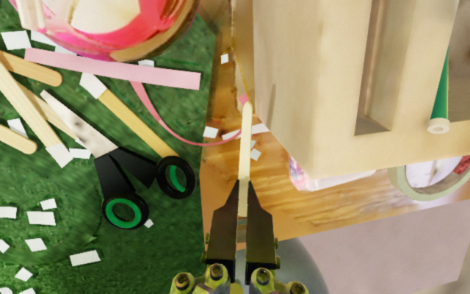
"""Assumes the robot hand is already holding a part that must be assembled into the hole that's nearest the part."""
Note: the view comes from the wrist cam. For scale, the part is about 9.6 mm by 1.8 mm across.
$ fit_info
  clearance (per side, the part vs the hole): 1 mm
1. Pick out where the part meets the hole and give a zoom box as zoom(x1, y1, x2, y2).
zoom(190, 160, 290, 260)
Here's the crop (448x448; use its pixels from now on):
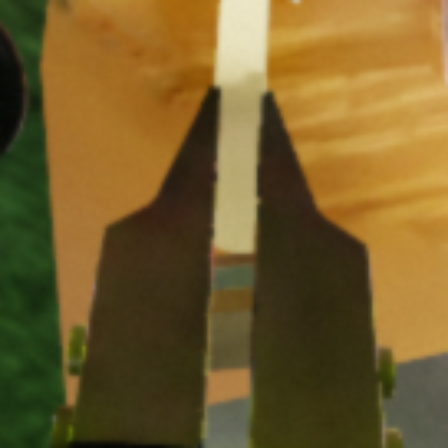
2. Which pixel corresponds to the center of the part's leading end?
(230, 248)
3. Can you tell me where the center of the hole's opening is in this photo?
(229, 277)
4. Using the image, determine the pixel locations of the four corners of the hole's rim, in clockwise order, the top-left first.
(196, 270), (259, 265), (261, 285), (198, 290)
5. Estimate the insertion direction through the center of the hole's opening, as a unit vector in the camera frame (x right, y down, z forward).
[-0.02, 0.63, 0.78]
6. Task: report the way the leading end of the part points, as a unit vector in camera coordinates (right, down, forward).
[-0.01, 0.67, 0.74]
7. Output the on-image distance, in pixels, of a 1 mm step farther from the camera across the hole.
5.4
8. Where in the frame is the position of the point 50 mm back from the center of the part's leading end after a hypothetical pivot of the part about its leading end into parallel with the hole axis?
(246, 104)
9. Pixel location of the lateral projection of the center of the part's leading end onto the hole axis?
(230, 261)
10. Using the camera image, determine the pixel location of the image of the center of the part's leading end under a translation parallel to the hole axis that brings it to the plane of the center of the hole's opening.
(228, 265)
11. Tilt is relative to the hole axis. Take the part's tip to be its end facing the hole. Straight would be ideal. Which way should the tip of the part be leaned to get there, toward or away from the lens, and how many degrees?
Away from the lens, 3°
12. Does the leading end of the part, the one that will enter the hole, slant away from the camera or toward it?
toward
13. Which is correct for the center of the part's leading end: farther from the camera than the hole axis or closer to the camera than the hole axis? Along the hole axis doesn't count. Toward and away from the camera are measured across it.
Farther
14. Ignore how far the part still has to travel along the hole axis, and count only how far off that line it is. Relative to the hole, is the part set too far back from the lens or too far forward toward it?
Too far back from the lens, 2.4 mm.
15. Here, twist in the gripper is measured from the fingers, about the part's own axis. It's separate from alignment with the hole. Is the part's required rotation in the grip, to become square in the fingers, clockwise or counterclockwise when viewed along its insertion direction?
Counterclockwise
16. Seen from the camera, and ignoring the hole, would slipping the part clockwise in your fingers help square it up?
No
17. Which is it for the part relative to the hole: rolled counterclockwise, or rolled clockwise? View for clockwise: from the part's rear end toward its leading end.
Clockwise
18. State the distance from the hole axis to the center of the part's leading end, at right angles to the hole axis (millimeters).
2.4 mm
